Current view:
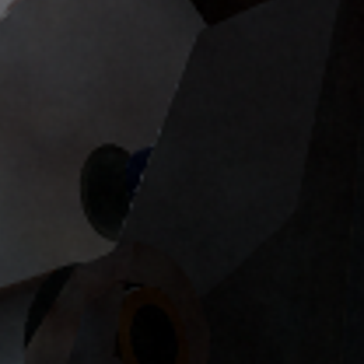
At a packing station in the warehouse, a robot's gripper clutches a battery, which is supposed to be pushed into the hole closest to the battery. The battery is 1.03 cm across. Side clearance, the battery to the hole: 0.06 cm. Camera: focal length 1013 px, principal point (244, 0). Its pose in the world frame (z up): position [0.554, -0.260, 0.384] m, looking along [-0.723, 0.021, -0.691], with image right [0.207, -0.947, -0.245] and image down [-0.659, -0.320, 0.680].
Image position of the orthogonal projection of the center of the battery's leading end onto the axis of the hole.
(151, 184)
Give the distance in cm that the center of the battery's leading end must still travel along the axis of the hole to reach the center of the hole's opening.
0.7 cm
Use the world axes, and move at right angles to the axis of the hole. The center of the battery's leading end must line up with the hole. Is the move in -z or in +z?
-z
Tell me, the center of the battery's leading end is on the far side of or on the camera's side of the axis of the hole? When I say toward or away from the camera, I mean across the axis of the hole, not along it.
Camera's side
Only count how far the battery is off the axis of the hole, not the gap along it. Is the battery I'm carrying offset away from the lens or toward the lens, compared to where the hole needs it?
It's offset toward the lens.
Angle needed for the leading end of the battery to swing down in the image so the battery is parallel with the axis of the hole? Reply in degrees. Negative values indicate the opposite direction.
-5
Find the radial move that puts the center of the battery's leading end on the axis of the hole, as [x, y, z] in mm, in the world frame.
[-1.0, -1.1, -1.7]
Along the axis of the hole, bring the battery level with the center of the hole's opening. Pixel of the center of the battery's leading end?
(104, 196)
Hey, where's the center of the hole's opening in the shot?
(115, 192)
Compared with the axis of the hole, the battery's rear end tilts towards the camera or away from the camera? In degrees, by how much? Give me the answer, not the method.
Away, 4°
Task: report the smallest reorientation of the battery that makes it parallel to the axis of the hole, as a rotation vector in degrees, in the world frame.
[-4, -4, -1]
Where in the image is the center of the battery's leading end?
(140, 188)
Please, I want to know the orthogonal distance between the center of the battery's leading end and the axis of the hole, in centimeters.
0.2 cm
